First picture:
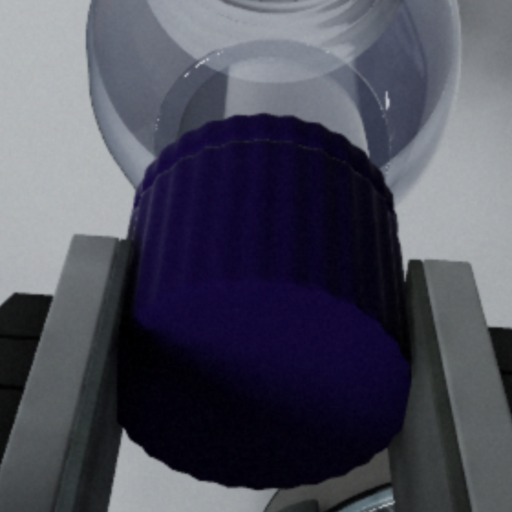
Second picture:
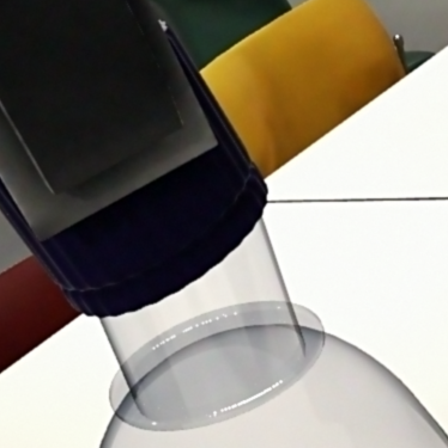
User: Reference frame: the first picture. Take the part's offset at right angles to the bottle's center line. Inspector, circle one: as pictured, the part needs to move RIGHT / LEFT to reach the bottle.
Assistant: Right
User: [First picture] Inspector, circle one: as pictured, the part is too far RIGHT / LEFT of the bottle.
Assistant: Left
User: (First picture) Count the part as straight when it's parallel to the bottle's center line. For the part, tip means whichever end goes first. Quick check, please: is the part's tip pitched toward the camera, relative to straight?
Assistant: Yes
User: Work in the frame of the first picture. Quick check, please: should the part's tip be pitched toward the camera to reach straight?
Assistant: No
